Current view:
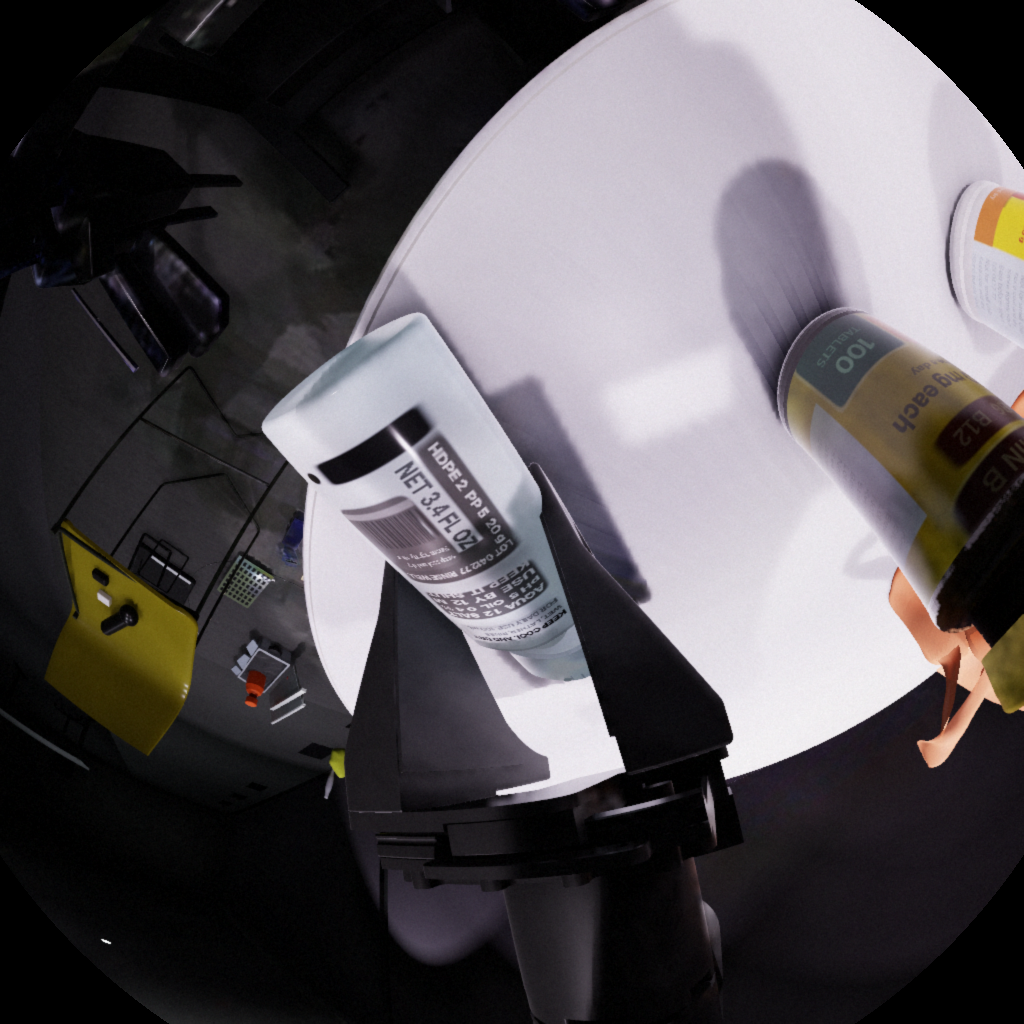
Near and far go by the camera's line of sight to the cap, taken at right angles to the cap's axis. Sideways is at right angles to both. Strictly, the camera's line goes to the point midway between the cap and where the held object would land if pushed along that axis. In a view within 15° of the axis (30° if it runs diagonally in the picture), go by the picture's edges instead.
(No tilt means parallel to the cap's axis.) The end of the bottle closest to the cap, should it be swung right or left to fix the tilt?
It should be swung left.
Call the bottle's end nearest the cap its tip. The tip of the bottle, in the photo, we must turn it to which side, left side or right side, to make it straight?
left
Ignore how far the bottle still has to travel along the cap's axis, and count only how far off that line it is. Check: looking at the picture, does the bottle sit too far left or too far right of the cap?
Too far left
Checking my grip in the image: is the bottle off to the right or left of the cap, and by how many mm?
Left, 4.8 mm
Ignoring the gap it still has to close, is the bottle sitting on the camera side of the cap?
Yes
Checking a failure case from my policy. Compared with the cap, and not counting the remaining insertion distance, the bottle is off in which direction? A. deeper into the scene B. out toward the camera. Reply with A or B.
B
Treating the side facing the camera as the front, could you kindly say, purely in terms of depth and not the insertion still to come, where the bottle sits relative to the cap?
In front of it
